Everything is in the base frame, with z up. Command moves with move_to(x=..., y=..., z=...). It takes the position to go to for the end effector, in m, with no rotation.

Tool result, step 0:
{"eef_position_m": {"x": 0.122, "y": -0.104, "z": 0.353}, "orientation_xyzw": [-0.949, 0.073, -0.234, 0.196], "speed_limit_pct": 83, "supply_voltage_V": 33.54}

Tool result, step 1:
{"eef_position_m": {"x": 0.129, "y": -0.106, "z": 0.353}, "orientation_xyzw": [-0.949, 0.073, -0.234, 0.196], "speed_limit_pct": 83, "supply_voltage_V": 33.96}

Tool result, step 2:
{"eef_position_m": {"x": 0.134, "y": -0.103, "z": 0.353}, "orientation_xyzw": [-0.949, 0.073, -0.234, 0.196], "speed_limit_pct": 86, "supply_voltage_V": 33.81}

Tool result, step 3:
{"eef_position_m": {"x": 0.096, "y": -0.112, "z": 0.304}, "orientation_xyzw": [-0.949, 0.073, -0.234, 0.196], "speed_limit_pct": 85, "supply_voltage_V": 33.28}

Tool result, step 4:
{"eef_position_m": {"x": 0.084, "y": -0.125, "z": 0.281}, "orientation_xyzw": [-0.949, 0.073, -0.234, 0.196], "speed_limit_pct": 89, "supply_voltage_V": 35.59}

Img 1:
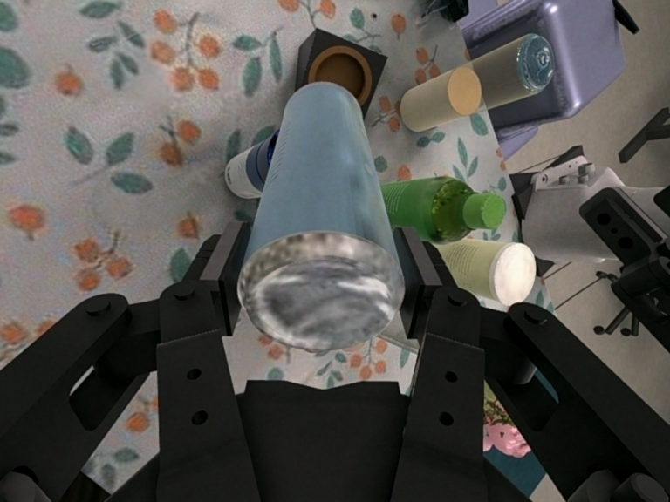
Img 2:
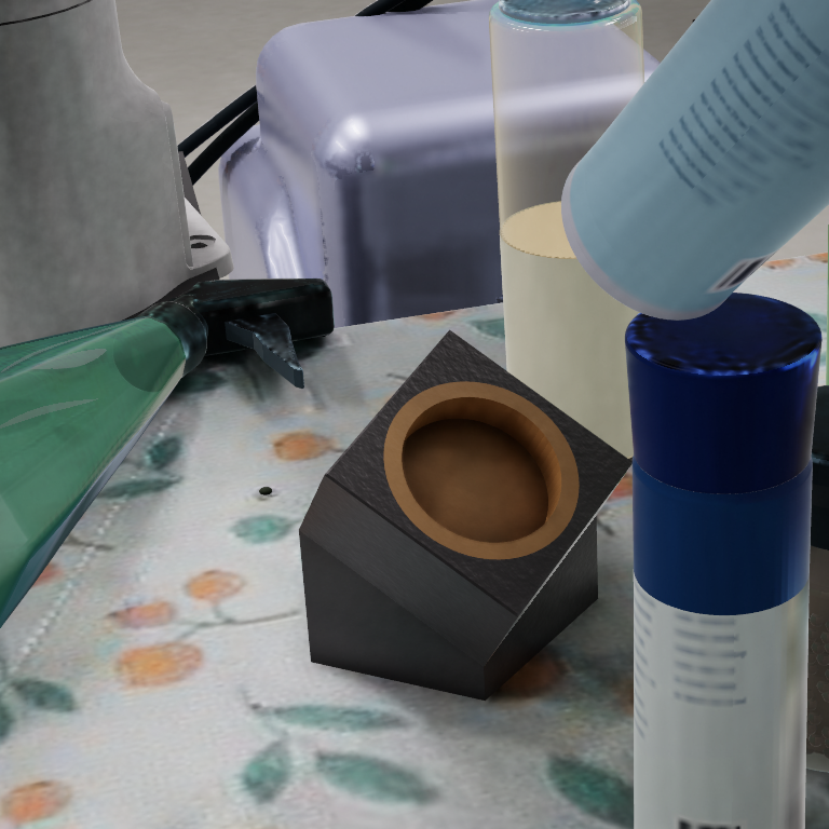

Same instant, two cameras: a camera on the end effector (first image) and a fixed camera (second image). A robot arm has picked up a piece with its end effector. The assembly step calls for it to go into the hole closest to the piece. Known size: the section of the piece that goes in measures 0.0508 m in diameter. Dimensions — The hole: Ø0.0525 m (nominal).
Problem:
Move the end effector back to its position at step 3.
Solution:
move_to(x=0.096, y=-0.112, z=0.304)
